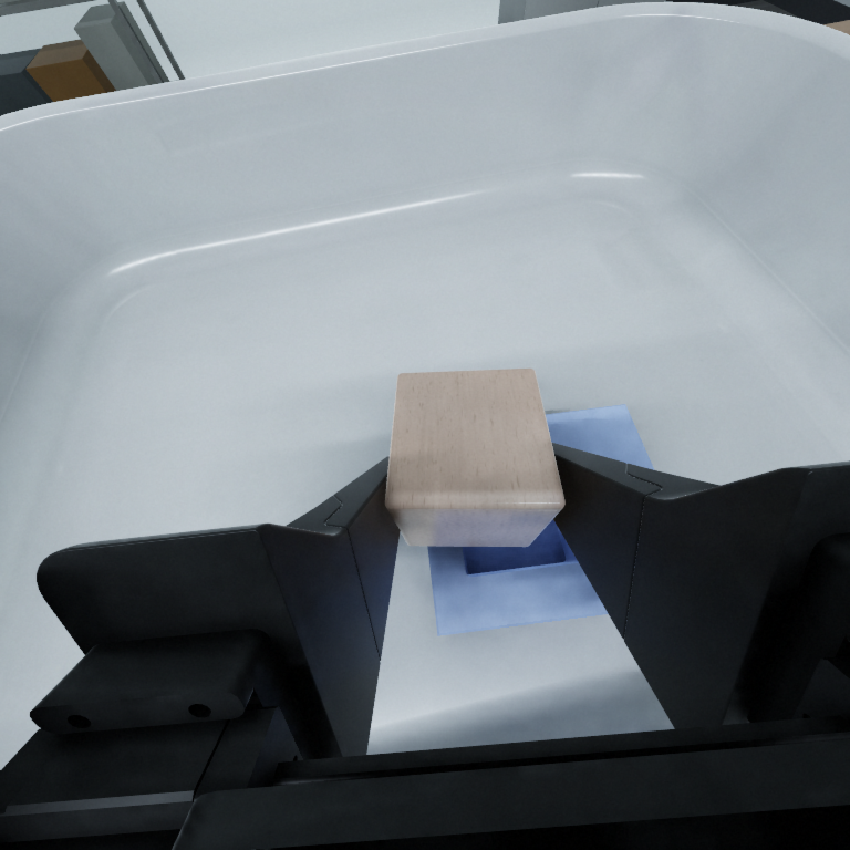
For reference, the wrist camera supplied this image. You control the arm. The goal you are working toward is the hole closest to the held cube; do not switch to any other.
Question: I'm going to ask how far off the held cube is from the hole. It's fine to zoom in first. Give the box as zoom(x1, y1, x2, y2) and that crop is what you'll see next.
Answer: zoom(260, 280, 710, 730)
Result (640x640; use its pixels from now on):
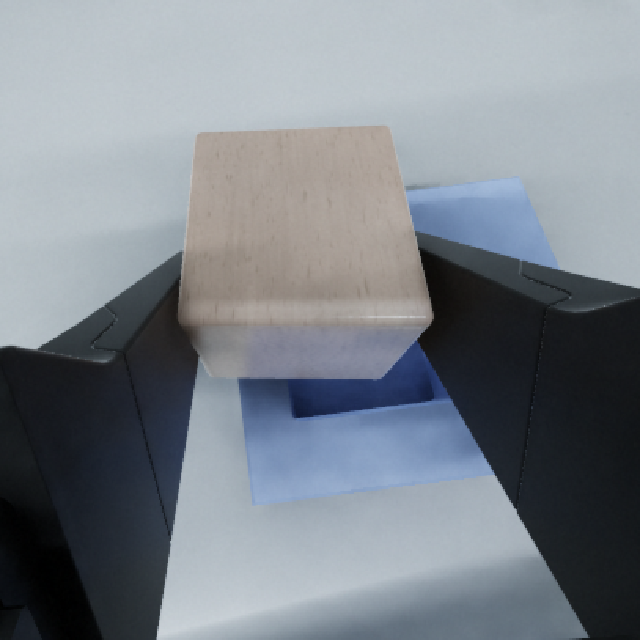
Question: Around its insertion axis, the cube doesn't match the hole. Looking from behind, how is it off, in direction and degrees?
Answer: Clockwise by 8°
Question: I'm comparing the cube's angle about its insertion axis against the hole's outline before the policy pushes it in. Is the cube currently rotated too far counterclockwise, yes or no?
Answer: No.
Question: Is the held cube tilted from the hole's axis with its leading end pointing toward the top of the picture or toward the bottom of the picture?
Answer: Down
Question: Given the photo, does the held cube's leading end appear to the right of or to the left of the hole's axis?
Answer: Left
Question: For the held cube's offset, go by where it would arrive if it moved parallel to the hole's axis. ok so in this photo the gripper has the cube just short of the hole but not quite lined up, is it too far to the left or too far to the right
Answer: too far to the left
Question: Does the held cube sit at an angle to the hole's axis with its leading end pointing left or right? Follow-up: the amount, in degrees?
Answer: 1° right
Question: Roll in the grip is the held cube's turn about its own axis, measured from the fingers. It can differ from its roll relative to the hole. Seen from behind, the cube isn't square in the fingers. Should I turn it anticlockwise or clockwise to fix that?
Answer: anticlockwise
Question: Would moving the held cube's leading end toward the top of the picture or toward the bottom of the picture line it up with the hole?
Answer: Down
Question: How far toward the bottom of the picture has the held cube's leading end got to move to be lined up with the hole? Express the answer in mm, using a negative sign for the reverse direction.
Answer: +4.8
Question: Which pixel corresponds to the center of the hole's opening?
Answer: (360, 319)
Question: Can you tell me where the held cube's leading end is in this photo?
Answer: (290, 295)
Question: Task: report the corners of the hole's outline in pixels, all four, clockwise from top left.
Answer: (266, 250), (417, 230), (470, 399), (293, 422)
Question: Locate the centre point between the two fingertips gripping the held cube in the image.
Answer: (281, 260)
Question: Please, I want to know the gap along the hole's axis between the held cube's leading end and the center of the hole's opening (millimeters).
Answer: 12.4
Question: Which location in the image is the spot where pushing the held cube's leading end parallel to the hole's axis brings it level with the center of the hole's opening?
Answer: (288, 304)
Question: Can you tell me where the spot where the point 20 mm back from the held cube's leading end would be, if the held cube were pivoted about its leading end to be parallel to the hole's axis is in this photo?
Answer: (295, 276)
